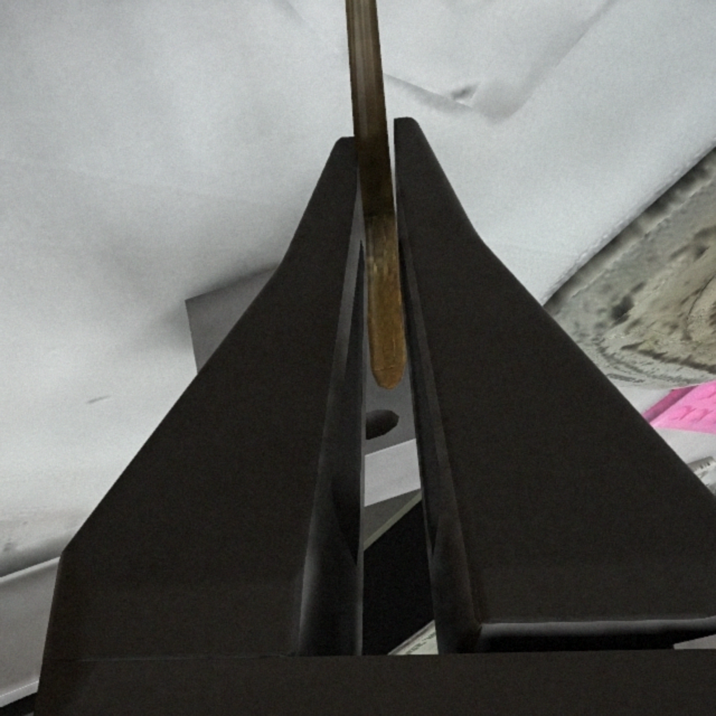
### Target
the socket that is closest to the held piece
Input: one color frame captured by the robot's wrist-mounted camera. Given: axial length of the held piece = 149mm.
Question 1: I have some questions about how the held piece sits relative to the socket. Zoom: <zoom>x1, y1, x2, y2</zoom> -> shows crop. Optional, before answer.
<zoom>310, 320, 490, 500</zoom>
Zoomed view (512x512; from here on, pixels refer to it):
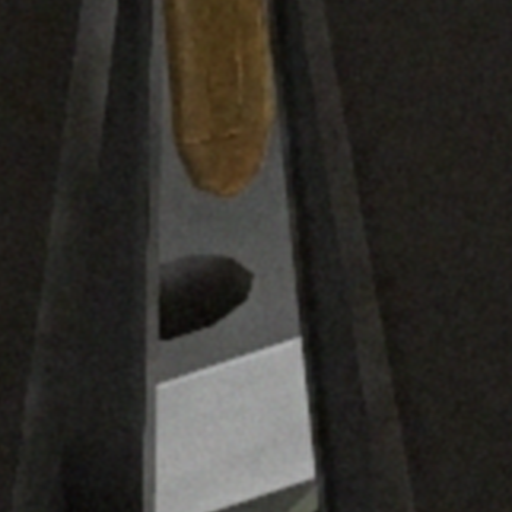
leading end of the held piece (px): x=228, y=188
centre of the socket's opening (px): x=180, y=296
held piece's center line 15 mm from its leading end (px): x=220, y=88
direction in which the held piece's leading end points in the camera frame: [0.08, 0.53, 0.84]
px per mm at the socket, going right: 11.5
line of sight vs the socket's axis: 27 deg
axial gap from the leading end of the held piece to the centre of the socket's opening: 14 mm
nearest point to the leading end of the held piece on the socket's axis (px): x=153, y=218
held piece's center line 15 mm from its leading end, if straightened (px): x=201, y=91
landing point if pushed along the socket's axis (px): x=250, y=268

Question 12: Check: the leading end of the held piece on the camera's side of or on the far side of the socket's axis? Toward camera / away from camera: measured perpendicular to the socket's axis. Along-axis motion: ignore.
far side

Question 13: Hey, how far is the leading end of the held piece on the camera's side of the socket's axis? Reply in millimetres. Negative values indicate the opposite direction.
-1

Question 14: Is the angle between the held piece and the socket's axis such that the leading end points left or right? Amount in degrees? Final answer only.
5 deg left

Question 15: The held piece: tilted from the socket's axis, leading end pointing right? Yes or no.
no
